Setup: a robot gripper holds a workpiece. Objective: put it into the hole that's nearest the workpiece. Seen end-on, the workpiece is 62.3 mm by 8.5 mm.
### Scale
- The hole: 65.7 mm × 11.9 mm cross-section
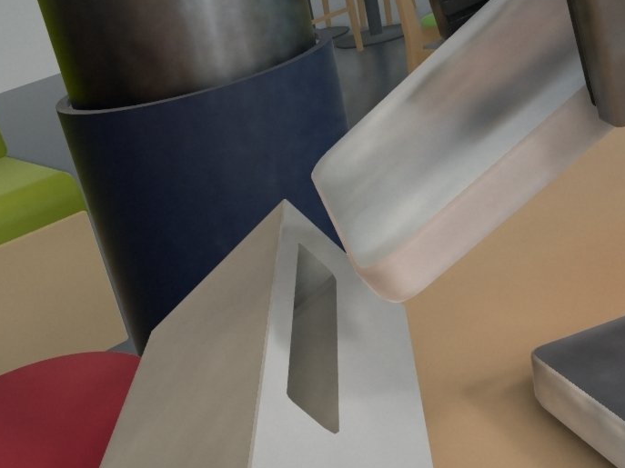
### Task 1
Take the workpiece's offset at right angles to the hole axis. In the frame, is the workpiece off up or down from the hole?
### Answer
up
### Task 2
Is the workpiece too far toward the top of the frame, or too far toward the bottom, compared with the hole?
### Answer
Too far toward the top
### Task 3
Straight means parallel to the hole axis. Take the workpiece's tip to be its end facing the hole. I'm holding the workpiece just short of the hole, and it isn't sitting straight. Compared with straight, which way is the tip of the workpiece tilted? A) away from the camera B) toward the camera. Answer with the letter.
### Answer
B
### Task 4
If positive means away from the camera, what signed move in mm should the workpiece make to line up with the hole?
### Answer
+6 mm
